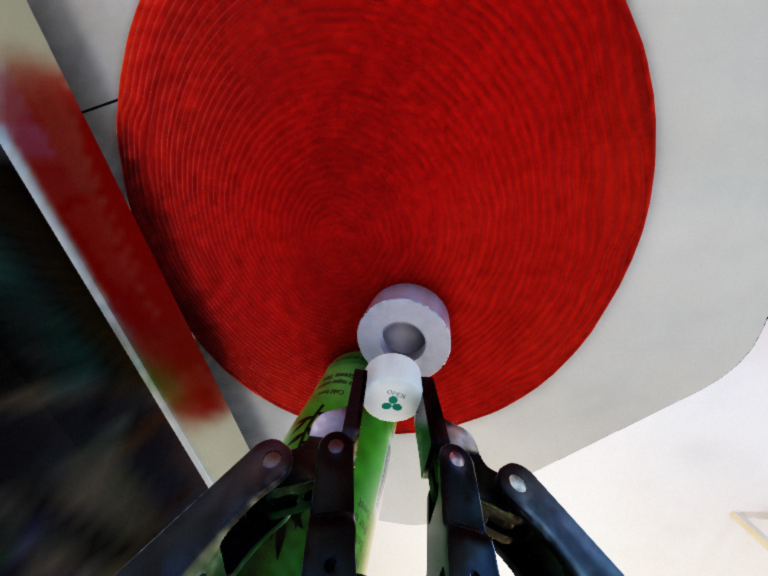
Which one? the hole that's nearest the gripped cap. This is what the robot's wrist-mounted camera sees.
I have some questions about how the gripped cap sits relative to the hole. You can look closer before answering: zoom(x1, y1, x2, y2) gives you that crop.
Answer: zoom(340, 290, 470, 420)
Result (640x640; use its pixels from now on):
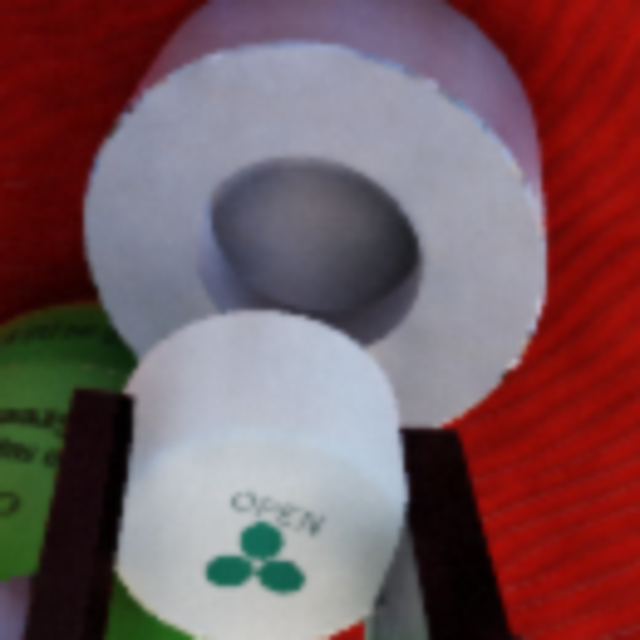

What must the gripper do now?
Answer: Swing the gripped cap's rear end 11° to the left, pivoting on its leading end. Move the gripped cap 0.7 mm to the right and 1.6 mm further from the camera. Then guide it straight in.

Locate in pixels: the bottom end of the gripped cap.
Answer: [258, 416]

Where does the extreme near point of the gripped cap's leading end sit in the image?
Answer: [287, 307]

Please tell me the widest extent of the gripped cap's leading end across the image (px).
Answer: 276

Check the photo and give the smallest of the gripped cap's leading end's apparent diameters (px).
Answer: 212

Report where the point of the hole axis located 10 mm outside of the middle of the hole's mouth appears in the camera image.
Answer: [294, 302]

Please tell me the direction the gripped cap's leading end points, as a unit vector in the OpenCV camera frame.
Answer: [0.03, -0.40, 0.91]

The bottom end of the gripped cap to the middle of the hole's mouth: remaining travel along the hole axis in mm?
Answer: 34.0 mm

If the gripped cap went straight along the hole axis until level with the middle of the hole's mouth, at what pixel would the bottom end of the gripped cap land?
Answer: [303, 248]
